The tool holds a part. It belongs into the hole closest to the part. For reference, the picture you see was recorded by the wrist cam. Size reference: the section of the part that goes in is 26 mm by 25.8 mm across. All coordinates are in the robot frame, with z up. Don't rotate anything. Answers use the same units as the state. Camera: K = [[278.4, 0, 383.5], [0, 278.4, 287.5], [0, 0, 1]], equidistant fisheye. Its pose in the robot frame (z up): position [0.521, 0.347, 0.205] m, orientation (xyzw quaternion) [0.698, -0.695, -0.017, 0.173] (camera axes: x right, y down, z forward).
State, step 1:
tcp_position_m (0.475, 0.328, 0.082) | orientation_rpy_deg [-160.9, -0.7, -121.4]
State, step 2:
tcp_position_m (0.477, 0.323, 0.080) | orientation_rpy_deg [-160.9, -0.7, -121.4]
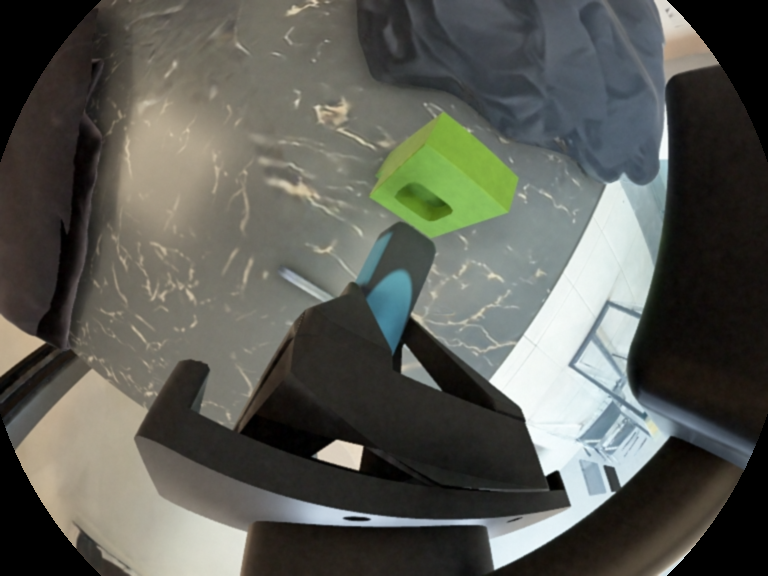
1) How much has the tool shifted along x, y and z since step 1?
(0.002, -0.005, -0.002)

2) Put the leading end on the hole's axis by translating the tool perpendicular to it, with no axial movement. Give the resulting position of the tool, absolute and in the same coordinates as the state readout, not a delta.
(0.480, 0.325, 0.084)

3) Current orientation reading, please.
[-160.9, -0.7, -121.4]

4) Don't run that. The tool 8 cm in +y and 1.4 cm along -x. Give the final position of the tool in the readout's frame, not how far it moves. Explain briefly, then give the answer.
Now at (0.477, 0.323, 0.080)
Move by (-0.014, 0.080, 0.000)
x: 0.477 - 0.014 = 0.463
y: 0.323 + 0.080 = 0.403
z: 0.080 + 0.000 = 0.080
Answer: (0.463, 0.403, 0.080)
